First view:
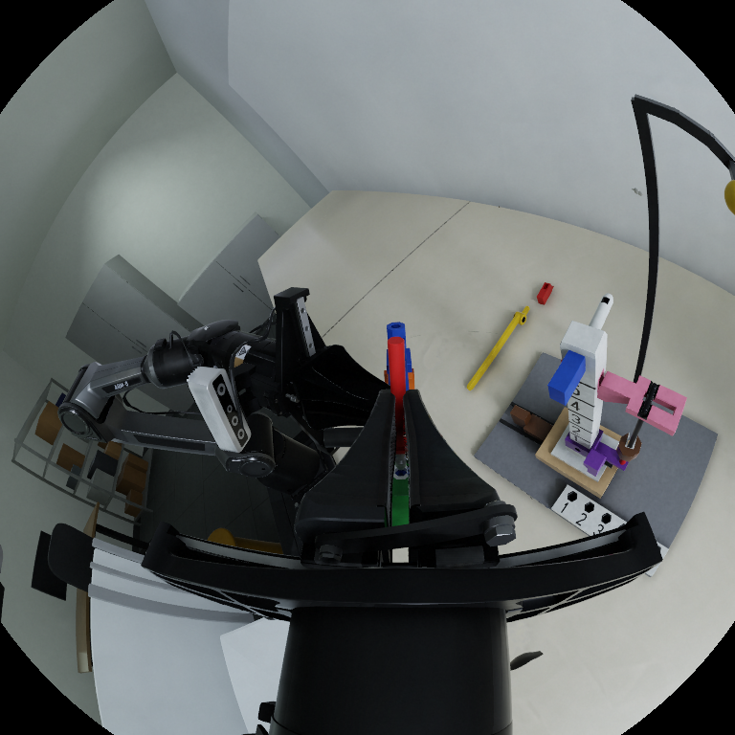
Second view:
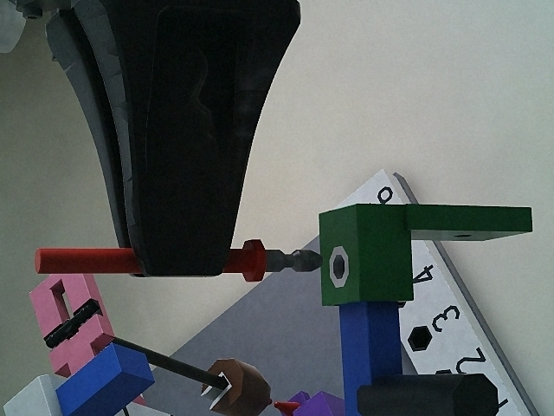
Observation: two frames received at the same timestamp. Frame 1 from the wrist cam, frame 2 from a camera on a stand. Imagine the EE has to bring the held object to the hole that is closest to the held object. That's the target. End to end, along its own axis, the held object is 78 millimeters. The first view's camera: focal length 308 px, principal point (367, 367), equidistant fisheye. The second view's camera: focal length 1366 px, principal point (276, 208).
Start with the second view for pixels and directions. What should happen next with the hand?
Shift the held object 0.16 cm down in the image. Then guide it straight in.
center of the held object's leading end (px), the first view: (401, 468)
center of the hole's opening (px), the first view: (400, 471)
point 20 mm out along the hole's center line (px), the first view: (399, 448)
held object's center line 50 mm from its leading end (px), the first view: (398, 397)
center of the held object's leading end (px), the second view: (321, 260)
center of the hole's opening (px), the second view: (339, 266)
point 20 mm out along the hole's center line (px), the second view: (272, 266)
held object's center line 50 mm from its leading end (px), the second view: (145, 260)
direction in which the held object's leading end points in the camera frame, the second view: [0.91, 0.02, 0.41]
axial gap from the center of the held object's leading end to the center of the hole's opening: 0.52 cm
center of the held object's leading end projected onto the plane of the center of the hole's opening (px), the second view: (338, 261)
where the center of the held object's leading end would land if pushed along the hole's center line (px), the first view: (401, 473)
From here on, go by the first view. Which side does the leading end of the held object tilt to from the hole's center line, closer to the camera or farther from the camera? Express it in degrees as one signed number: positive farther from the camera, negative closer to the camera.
0
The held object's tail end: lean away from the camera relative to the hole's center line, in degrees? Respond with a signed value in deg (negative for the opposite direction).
0
